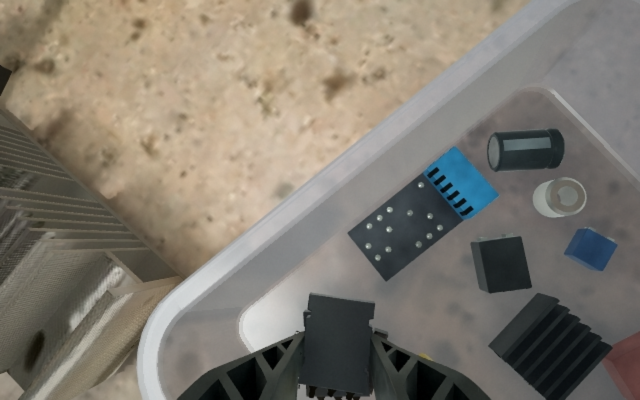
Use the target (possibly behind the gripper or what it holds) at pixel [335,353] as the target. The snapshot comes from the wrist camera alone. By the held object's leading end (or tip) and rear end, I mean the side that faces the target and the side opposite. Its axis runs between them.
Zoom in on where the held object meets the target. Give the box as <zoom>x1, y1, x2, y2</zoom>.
<zoom>230, 200, 430, 400</zoom>
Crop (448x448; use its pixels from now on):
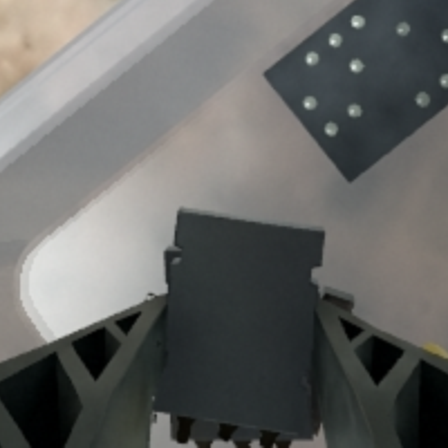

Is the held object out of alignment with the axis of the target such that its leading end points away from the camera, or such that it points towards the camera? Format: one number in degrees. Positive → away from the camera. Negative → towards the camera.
1

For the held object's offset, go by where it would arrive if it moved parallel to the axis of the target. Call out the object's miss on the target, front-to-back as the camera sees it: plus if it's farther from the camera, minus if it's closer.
-5 mm

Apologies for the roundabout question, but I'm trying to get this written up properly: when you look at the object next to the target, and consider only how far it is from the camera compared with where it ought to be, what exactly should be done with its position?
Move it farther from the camera

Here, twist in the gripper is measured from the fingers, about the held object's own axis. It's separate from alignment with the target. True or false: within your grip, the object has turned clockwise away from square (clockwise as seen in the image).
True

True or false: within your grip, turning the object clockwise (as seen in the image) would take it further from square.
True

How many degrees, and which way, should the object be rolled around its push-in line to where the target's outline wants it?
10° counterclockwise.

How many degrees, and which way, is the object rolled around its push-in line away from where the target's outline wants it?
10° clockwise.
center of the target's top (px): (237, 344)
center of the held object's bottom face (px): (240, 312)
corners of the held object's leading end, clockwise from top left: (181, 206), (322, 226), (301, 422), (156, 398)
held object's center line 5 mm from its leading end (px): (238, 321)
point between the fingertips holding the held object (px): (239, 311)
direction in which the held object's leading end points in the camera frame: [0.08, 0.12, 0.99]
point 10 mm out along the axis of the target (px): (231, 367)
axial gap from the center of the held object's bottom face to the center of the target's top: 0.3 cm
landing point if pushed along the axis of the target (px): (241, 306)
